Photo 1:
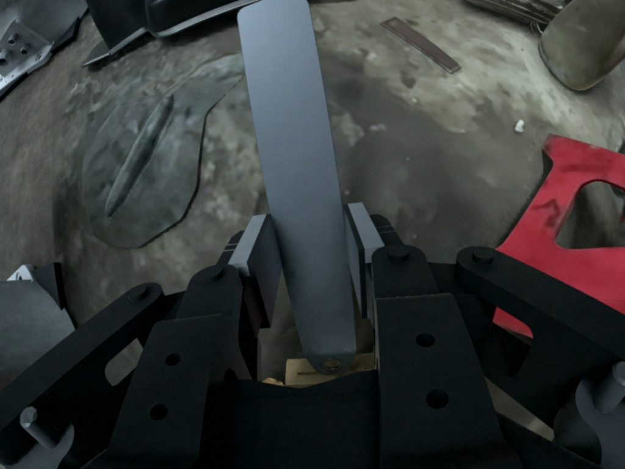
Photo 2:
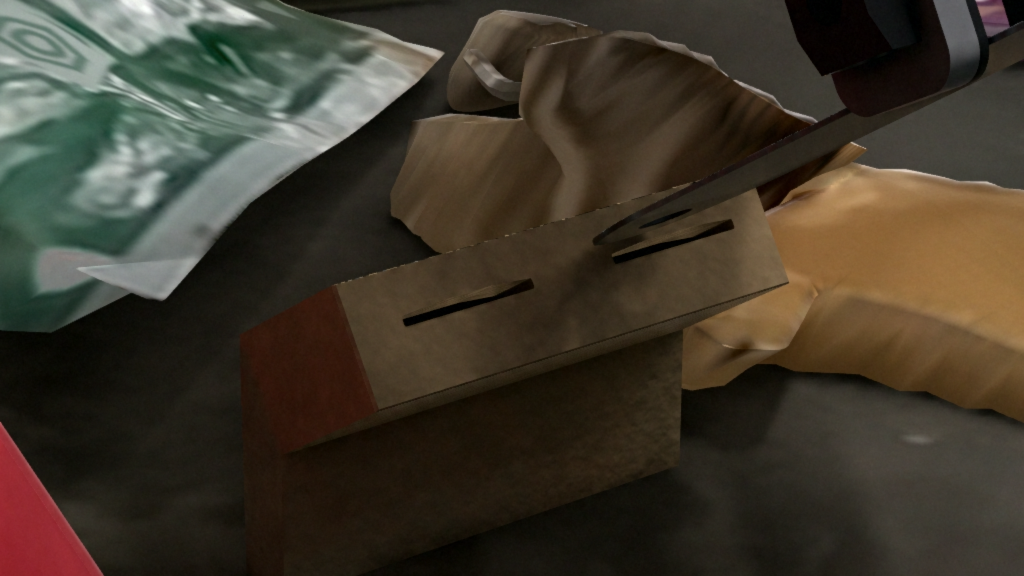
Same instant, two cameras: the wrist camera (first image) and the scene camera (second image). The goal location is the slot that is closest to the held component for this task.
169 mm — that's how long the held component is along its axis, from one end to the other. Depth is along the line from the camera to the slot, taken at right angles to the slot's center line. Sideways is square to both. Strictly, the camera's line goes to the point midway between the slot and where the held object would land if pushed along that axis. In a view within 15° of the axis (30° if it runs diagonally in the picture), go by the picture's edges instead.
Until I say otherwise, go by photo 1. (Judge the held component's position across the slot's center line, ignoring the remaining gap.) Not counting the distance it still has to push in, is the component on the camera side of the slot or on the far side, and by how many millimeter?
On the camera side, 2.9 mm.
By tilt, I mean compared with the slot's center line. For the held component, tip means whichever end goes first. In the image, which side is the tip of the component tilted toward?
Right
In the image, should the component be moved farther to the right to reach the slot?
No
